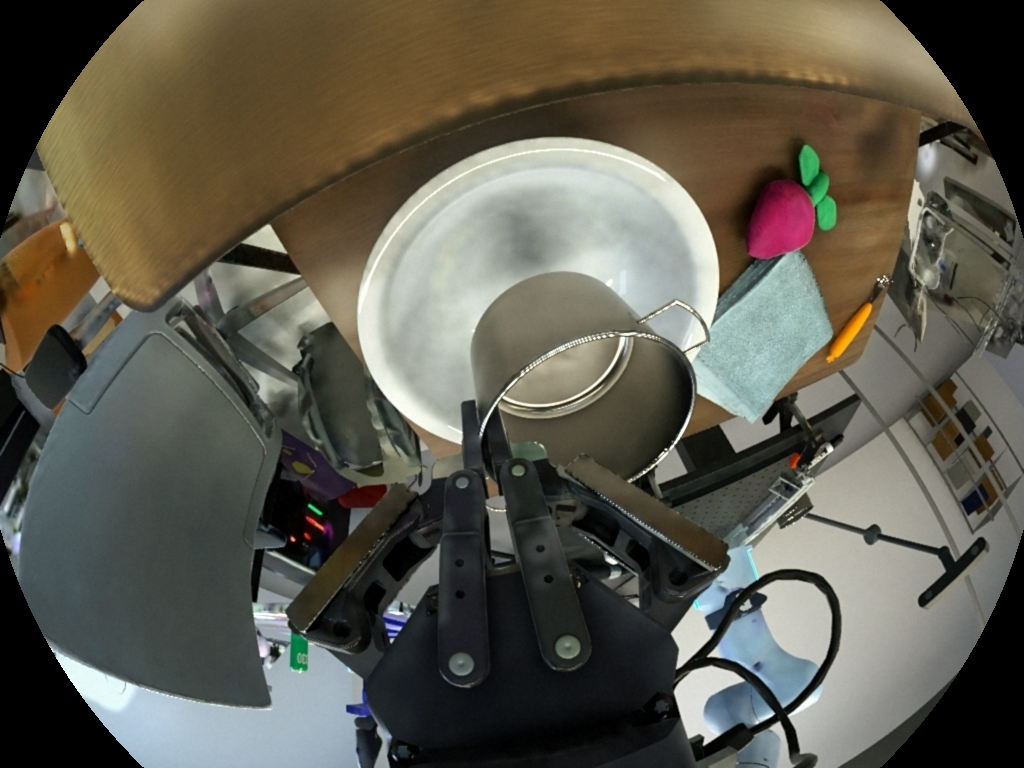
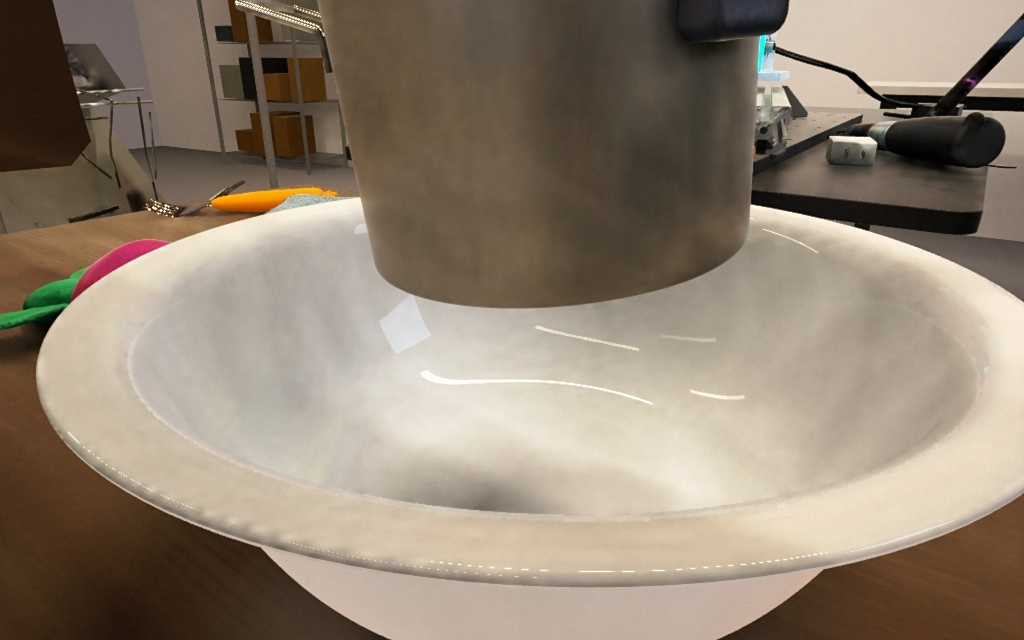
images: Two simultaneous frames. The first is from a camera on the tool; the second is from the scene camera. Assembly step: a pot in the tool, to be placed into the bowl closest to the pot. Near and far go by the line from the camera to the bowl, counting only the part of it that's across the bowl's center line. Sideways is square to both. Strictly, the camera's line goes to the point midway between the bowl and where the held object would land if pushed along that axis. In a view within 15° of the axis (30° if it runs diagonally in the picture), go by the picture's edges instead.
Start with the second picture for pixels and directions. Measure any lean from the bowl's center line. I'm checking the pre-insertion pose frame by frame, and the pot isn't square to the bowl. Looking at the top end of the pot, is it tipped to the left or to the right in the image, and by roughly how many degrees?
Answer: To the left, about 6°
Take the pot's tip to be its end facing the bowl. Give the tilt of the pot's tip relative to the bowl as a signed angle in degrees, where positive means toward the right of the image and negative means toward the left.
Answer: +6°
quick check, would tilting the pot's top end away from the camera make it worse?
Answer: no
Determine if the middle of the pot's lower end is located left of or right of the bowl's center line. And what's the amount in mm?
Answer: right, 3.8 mm
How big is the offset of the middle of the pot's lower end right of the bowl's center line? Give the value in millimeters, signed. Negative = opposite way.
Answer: 3.8
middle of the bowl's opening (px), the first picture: (554, 336)
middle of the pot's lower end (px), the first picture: (553, 348)
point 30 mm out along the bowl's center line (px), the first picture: (568, 373)
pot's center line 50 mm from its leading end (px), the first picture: (583, 409)
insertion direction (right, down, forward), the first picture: [-0.14, -0.69, 0.71]
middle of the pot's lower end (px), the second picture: (556, 237)
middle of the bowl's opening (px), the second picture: (540, 262)
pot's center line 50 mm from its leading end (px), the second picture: (538, 16)
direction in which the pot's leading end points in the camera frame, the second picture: [0.11, 0.90, 0.41]
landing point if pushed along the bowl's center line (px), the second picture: (555, 262)
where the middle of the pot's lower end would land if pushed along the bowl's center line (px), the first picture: (550, 341)
